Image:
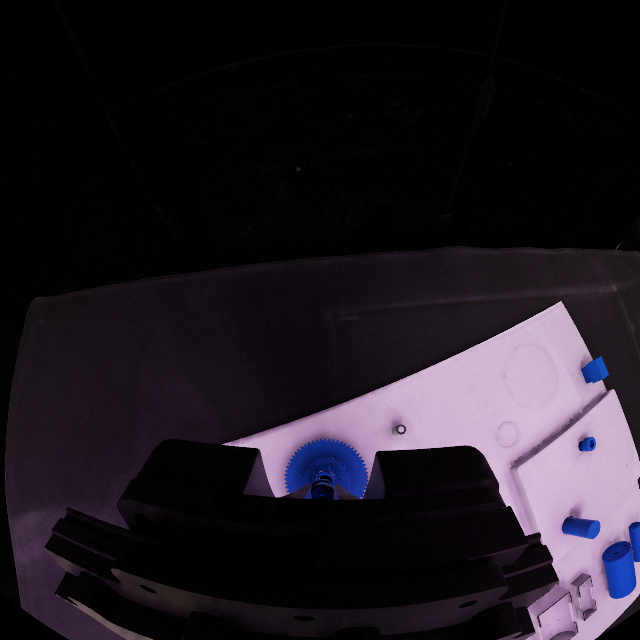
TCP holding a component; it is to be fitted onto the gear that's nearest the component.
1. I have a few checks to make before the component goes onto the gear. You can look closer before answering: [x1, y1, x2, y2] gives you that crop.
[280, 430, 380, 530]
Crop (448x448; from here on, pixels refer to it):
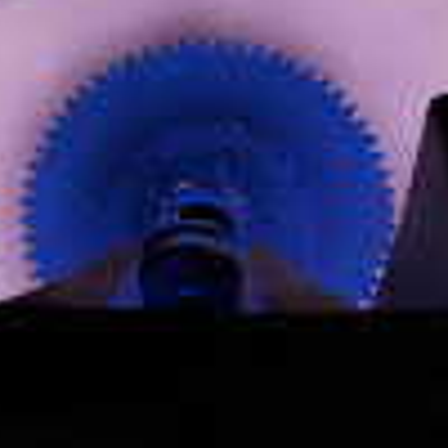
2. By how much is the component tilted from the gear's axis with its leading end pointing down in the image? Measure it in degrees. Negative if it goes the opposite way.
-4
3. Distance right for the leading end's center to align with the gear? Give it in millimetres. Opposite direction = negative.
0.2
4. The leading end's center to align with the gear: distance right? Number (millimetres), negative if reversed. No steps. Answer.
0.2
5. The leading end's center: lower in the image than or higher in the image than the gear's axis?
Lower
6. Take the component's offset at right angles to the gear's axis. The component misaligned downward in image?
Yes
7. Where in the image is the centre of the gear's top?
(199, 236)
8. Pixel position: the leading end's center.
(191, 275)
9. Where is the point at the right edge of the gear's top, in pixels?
(253, 235)
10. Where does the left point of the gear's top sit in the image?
(145, 235)
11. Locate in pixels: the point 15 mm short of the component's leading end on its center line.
(188, 299)
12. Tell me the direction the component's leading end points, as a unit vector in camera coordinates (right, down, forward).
[0.03, 0.34, 0.94]
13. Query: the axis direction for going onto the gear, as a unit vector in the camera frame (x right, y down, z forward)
[0.04, 0.41, 0.91]
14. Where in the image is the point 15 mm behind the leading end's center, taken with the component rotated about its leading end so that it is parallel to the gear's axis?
(187, 290)
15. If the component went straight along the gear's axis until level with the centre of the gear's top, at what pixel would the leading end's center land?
(197, 249)
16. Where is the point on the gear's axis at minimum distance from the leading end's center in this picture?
(192, 258)
